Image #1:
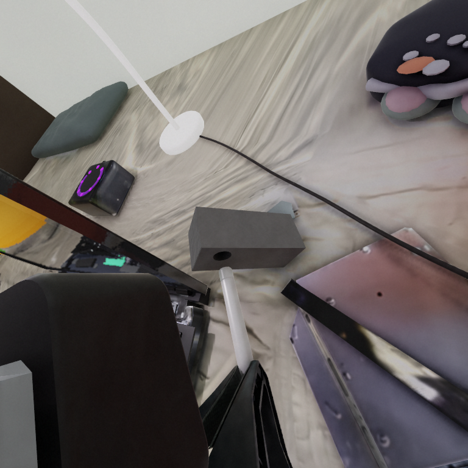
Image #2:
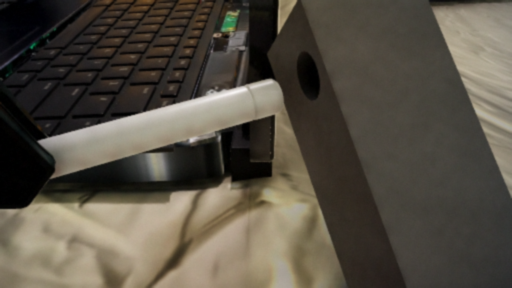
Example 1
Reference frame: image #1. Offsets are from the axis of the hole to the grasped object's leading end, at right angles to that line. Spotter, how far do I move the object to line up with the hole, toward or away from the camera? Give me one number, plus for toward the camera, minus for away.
+5.0 mm

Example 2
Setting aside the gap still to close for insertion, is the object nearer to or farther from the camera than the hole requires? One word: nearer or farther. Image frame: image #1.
farther

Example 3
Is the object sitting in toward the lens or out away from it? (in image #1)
out
